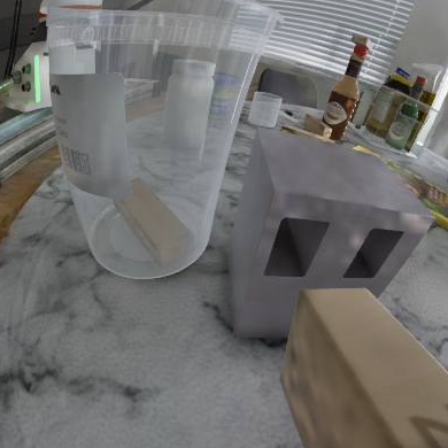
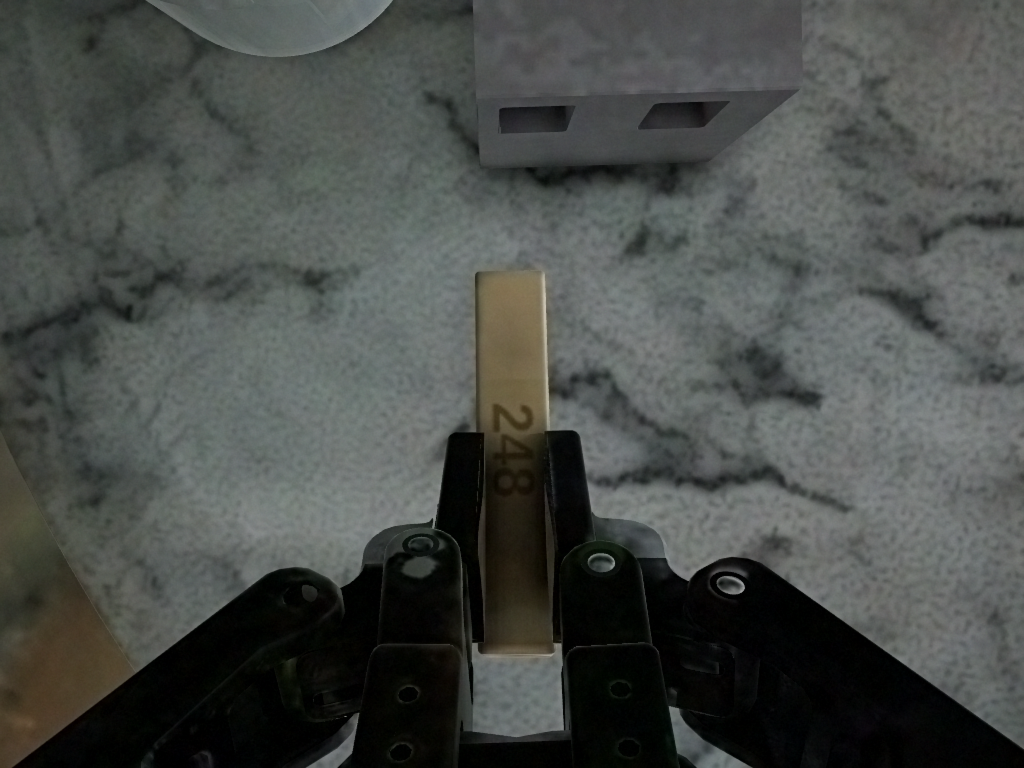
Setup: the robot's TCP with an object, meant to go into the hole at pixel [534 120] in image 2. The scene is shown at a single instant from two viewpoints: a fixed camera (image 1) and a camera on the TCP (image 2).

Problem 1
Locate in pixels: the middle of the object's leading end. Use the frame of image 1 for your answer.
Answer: [319, 337]
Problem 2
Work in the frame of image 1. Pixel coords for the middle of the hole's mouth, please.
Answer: [294, 250]
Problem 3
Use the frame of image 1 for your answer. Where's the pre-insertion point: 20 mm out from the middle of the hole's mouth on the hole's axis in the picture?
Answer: [309, 298]
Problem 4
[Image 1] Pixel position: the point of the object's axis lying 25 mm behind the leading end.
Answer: [376, 440]
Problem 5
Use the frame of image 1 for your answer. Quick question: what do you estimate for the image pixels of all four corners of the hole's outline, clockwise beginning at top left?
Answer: [282, 216], [330, 222], [304, 277], [263, 275]
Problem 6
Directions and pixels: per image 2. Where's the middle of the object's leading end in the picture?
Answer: [510, 292]
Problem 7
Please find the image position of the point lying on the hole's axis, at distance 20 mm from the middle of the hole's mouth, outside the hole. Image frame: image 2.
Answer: [537, 209]
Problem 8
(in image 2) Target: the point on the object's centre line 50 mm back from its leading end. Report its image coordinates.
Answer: [512, 525]
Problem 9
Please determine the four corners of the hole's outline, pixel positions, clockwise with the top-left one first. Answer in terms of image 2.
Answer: [499, 107], [576, 105], [565, 131], [498, 133]
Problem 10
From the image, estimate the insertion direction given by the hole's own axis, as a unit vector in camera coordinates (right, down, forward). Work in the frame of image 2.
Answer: [-0.03, -1.00, -0.05]
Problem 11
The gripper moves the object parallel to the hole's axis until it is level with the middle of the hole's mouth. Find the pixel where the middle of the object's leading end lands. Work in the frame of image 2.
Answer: [504, 108]
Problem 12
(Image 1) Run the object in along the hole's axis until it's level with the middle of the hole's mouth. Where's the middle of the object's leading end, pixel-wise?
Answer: [284, 220]
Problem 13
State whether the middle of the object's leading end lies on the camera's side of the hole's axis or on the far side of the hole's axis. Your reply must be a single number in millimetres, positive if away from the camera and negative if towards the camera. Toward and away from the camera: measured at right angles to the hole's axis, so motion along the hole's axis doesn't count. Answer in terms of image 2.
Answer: -12.3
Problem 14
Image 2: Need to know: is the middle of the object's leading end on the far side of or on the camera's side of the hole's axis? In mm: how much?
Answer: camera's side, 12.3 mm
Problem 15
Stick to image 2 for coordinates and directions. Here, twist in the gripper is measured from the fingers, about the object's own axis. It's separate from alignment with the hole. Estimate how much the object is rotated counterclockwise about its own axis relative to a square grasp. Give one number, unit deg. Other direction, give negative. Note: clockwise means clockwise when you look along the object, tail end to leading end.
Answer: 0
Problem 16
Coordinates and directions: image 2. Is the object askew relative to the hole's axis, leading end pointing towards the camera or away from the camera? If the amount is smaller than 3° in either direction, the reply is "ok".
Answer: away
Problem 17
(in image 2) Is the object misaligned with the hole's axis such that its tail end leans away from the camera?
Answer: no
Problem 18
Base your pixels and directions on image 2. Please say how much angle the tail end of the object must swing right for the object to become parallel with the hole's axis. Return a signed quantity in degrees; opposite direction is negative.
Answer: 1
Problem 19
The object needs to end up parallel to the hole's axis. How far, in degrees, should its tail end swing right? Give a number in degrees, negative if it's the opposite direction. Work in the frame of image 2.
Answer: 1
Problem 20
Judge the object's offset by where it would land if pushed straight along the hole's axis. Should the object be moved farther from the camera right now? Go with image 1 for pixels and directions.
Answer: Yes
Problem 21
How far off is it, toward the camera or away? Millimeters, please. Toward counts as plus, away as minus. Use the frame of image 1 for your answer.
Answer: +14.0 mm
